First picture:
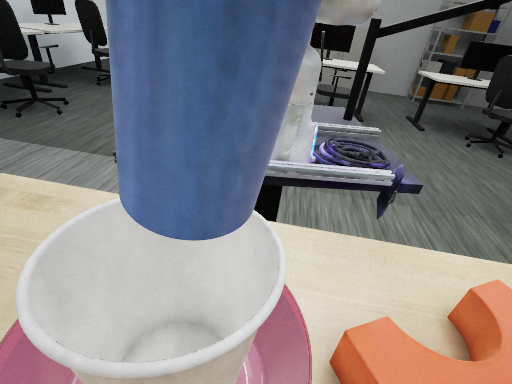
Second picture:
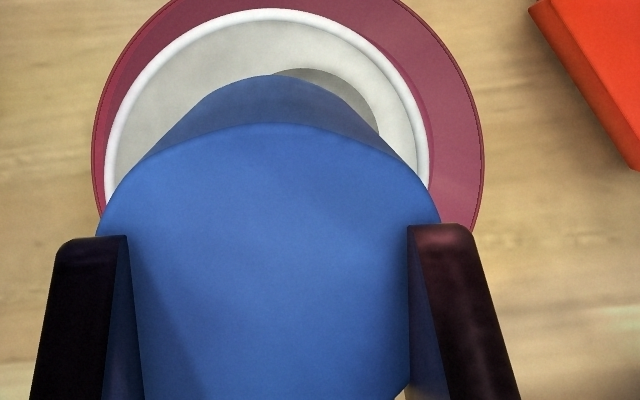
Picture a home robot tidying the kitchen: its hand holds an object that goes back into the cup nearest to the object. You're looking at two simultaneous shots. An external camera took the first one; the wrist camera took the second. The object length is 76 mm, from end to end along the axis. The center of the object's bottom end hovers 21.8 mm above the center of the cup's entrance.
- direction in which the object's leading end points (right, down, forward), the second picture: [-0.08, -0.23, 0.97]
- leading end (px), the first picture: (191, 191)
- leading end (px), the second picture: (273, 165)
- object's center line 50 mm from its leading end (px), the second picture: (280, 229)

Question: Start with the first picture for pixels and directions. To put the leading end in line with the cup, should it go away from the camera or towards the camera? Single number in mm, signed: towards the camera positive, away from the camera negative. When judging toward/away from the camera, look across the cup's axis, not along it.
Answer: +1.7

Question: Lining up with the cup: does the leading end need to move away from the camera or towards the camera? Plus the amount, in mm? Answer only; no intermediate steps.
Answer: towards, 1.7 mm

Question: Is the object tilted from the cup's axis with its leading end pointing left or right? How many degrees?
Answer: left, 6°

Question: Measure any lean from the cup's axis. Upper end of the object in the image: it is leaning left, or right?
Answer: right
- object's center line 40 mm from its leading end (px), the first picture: (213, 55)
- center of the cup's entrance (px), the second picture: (262, 176)
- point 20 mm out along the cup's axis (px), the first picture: (165, 200)
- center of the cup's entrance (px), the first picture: (168, 249)
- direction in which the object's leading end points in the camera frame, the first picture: [-0.26, 0.75, 0.61]
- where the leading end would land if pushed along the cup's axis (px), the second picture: (286, 155)

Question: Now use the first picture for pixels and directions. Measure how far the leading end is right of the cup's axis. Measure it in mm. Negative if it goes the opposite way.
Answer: +7.6

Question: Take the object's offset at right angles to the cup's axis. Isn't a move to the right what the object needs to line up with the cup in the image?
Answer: No
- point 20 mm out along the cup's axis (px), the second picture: (247, 187)

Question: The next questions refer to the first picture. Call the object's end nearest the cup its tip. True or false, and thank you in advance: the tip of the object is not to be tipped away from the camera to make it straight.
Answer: True

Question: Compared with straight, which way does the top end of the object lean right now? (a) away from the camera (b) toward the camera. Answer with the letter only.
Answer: b
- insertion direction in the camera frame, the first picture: [-0.12, 0.84, 0.53]
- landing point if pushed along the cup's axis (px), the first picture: (191, 244)
